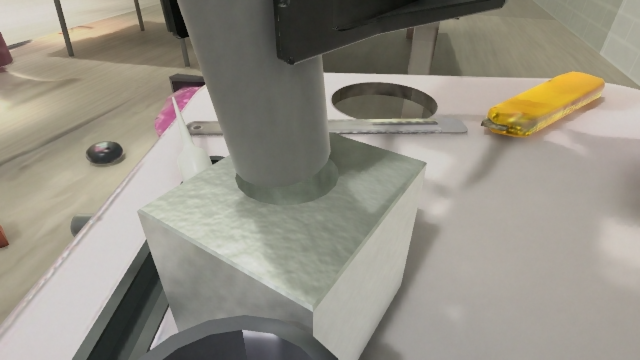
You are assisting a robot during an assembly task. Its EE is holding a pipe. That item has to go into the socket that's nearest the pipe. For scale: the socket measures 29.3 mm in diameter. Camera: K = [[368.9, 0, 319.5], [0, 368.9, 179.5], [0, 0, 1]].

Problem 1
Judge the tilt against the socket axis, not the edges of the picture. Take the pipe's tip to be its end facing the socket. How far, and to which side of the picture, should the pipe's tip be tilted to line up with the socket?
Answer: 7° to the left
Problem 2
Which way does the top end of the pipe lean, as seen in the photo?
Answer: Left
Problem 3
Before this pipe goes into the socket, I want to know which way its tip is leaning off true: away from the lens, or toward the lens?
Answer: Away from the lens
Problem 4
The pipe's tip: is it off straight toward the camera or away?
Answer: Away, by 9°.
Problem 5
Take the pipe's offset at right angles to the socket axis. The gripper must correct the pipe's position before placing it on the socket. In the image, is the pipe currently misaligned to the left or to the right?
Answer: To the left
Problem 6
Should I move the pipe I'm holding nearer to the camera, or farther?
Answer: I should move it farther.
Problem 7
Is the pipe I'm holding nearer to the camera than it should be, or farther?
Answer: It's nearer than it should be.
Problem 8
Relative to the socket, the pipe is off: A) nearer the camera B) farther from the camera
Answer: A
